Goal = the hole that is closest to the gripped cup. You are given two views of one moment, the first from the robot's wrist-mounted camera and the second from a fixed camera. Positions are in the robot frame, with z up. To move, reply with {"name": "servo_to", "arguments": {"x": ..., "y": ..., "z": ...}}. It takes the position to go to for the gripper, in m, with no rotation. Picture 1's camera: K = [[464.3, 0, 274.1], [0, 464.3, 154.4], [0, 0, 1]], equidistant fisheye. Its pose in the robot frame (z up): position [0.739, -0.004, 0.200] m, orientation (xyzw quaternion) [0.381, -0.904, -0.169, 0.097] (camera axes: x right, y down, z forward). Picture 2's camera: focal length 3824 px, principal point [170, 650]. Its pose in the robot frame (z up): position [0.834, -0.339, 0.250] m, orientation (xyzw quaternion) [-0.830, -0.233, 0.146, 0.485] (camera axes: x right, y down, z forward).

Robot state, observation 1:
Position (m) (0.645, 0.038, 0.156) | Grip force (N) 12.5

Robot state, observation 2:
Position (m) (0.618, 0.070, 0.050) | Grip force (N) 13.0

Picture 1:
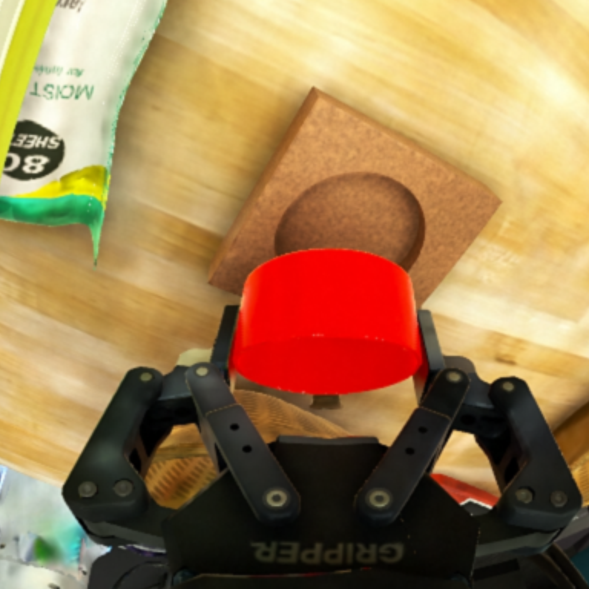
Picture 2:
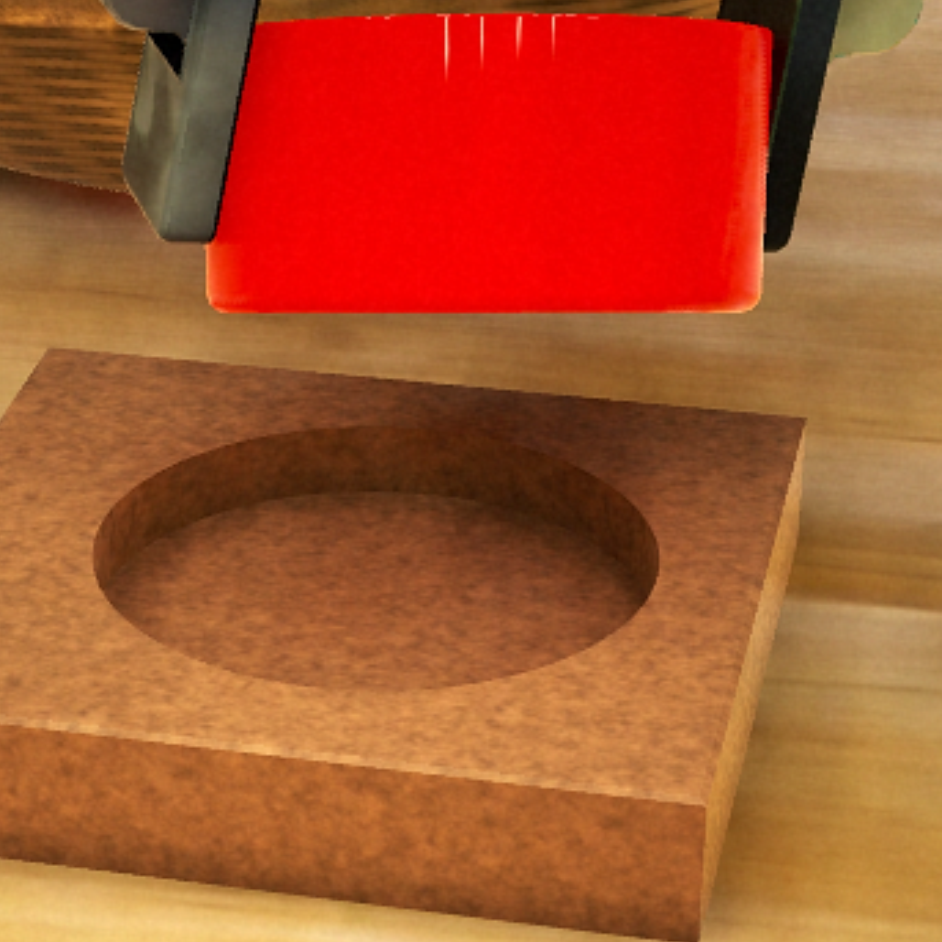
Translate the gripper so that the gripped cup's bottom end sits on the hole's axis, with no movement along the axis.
{"name": "servo_to", "arguments": {"x": 0.611, "y": 0.056, "z": 0.050}}
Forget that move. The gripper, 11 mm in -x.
{"name": "servo_to", "arguments": {"x": 0.607, "y": 0.070, "z": 0.050}}
